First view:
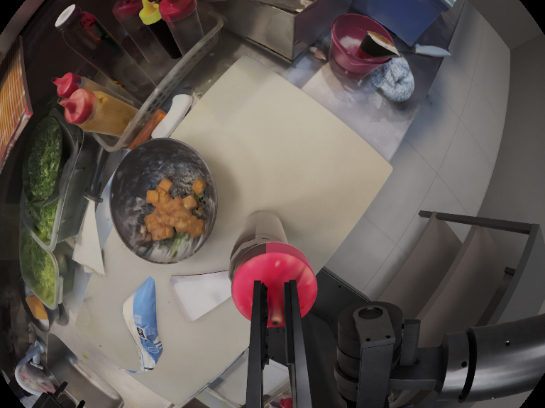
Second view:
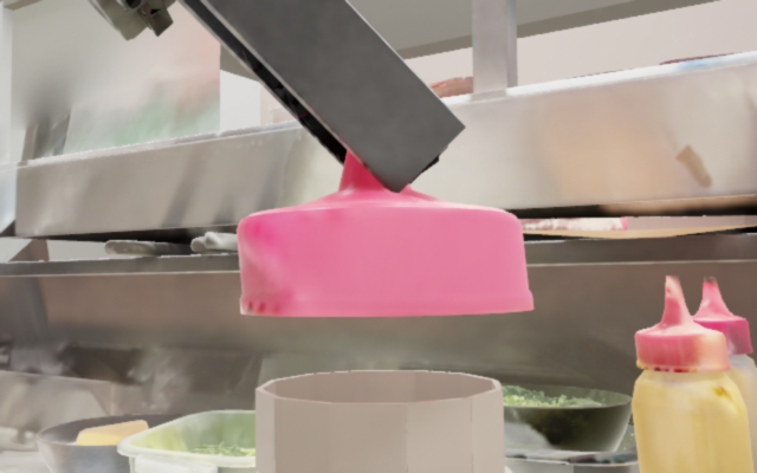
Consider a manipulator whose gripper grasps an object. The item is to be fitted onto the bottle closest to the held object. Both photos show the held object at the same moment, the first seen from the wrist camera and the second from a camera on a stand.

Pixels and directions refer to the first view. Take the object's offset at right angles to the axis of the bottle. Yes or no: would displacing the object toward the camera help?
No
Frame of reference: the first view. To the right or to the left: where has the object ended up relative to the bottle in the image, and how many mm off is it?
To the right, 9.9 mm
